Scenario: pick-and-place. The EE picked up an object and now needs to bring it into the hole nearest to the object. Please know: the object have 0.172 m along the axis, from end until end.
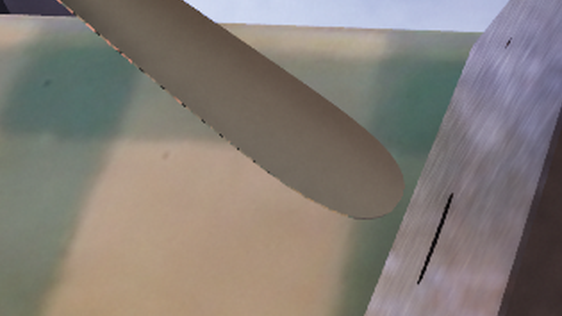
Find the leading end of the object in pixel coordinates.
(396, 204)
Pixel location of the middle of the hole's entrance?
(436, 236)
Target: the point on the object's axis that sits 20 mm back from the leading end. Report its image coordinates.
(278, 121)
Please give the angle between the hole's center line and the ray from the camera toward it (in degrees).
78
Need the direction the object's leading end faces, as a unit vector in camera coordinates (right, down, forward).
[0.81, 0.58, 0.05]
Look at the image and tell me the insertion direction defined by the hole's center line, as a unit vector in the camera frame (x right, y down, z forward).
[0.84, 0.47, 0.27]
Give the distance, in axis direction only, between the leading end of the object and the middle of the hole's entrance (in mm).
7.7
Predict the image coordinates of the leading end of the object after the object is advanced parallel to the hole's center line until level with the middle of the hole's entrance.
(444, 229)
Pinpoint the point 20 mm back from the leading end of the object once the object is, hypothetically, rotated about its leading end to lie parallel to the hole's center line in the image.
(266, 135)
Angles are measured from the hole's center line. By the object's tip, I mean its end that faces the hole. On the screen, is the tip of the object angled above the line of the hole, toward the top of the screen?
No
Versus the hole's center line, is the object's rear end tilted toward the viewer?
no
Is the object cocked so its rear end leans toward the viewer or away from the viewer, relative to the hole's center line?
away
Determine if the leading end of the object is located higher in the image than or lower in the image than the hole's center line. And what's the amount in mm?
1.3 mm higher
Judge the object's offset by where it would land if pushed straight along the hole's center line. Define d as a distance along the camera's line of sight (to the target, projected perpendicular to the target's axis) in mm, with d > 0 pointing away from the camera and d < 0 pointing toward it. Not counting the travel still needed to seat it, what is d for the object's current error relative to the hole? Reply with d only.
-2.3
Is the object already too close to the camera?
Yes
